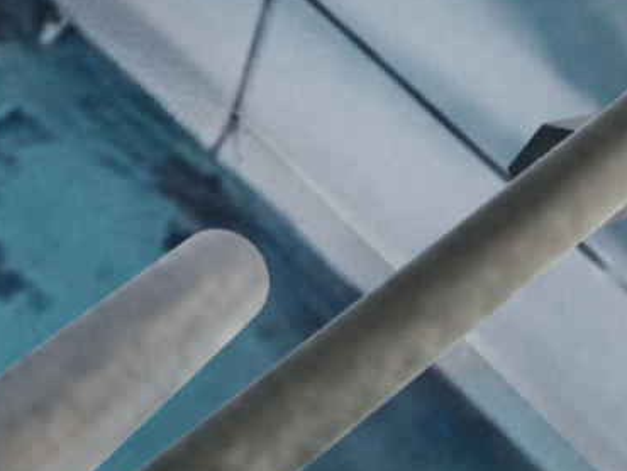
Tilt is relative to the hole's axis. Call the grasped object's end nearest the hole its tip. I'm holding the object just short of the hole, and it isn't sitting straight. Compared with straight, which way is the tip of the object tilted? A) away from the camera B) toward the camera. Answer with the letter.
A

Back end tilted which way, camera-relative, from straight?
Toward the camera.

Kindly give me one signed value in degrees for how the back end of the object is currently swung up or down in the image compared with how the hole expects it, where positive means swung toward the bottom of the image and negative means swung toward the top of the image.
+8°

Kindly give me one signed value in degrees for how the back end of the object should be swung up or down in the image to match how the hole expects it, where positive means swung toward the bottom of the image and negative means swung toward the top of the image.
-8°
